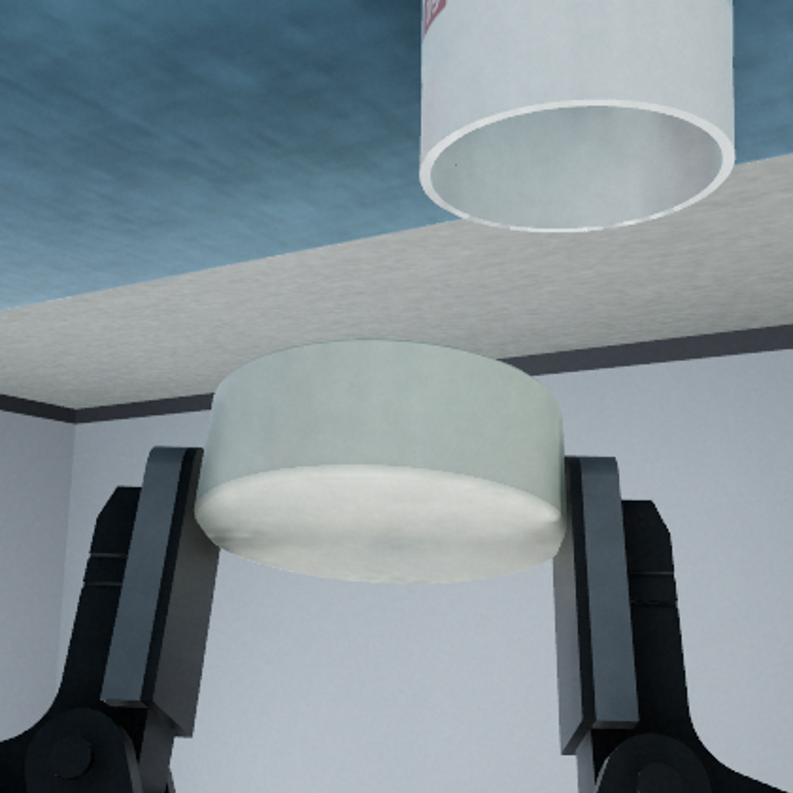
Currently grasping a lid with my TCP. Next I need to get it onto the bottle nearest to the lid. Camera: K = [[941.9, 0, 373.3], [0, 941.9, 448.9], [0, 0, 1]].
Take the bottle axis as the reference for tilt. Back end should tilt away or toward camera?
away

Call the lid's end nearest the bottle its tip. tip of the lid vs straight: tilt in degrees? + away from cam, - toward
+14°

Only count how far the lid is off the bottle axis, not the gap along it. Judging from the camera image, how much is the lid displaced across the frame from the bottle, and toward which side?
28 mm toward the left

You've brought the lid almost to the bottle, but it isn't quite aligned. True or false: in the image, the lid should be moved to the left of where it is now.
False
